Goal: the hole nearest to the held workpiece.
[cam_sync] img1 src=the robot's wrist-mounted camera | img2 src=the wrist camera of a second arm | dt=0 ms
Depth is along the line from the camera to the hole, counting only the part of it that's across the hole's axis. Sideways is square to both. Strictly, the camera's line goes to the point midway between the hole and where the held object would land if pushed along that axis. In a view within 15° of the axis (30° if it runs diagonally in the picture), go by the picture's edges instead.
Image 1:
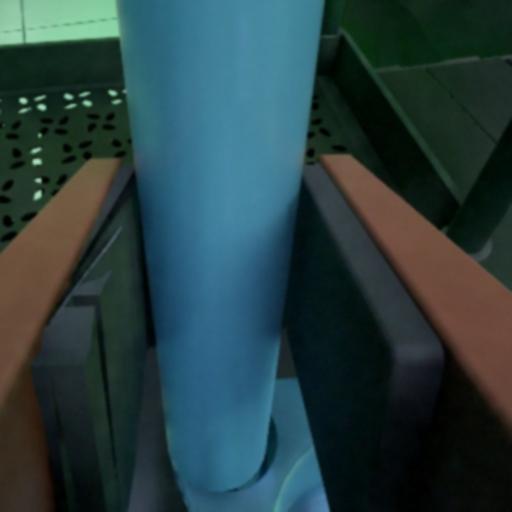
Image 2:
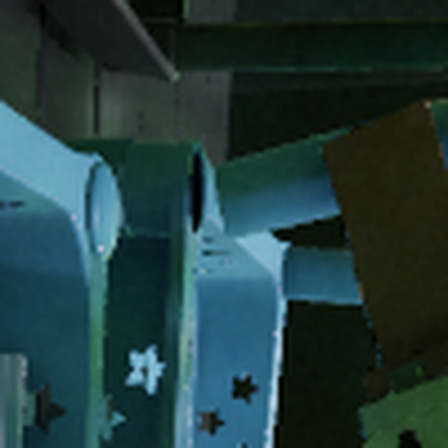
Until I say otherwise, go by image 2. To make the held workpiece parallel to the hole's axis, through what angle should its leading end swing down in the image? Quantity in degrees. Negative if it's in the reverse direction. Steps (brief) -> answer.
Leading end at (219, 204)
50 mm back along its center line: (407, 154)
If it were straight, that would be at (407, 214)
The difference has a component of 59.5 px up in the image
At about 4.56 px/mm, that's 59.5 / 4.56 = 13.0 mm
Its back end leans asin(13.0 / 50) = 15° that way, so its leading end points down in the image
Final answer: -15

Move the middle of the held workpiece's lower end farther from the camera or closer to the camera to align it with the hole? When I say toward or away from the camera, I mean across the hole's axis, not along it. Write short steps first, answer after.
Image 2: leading end at (219, 204), hole at (197, 191)
Image 1: leading end at (216, 445), hole at (227, 435)
Let g be the gap along the axis, d the offset away from image 2's camera, and s the offset downward in image 2
s ≈ 2.8 mm
In image 2 it looks 6.1 mm out along the axis: 0.97 g + 0.23 d = 6.1
In image 1 it looks -1.7 mm across the axis (right is positive): 0.88 d + 0.48 s = -1.7
Solving: g = 7.1 mm, d = -3.5 mm
Final answer: farther
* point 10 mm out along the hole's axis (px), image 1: (229, 417)
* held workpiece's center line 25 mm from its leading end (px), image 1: (217, 351)
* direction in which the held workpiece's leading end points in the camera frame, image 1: [0.00, 0.84, 0.55]
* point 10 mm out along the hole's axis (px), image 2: (233, 192)
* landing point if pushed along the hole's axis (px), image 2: (193, 203)
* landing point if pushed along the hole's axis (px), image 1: (216, 456)

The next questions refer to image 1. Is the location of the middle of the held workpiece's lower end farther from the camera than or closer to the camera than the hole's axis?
closer

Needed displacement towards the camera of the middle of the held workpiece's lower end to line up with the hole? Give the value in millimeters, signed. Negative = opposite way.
-4.1
